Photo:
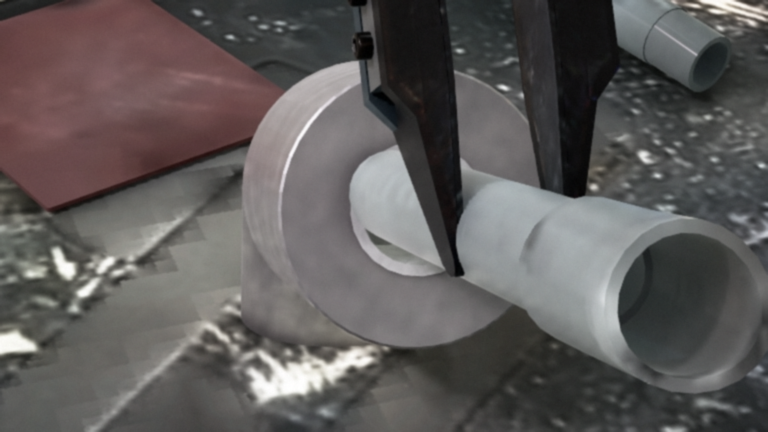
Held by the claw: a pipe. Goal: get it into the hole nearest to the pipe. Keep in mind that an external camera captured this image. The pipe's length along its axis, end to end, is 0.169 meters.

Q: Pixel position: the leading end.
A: (394, 194)
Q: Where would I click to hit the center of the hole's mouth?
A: (419, 209)
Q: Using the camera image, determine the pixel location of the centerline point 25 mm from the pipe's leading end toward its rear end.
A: (423, 205)
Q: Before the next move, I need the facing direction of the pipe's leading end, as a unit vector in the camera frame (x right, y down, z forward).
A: [-0.24, -0.10, 0.96]
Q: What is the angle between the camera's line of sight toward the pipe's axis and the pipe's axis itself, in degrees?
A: 15
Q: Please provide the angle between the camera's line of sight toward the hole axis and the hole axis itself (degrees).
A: 15
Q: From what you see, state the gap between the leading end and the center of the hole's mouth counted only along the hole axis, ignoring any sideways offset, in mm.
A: 2.2
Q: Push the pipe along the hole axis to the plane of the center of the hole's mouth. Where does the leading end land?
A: (392, 193)
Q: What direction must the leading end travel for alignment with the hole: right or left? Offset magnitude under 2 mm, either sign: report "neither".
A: Right
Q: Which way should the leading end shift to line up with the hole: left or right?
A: Right
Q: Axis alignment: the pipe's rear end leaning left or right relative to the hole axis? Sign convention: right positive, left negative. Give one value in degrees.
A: 1
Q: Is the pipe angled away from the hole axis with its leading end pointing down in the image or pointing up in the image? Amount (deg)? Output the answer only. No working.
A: 0 degrees
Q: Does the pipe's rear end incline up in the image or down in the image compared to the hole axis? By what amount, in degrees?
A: 0 degrees
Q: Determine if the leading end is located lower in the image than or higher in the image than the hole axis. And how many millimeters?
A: 3.8 mm higher
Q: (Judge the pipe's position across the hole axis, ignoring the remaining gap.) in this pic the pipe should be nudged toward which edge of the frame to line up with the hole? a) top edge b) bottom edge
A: b
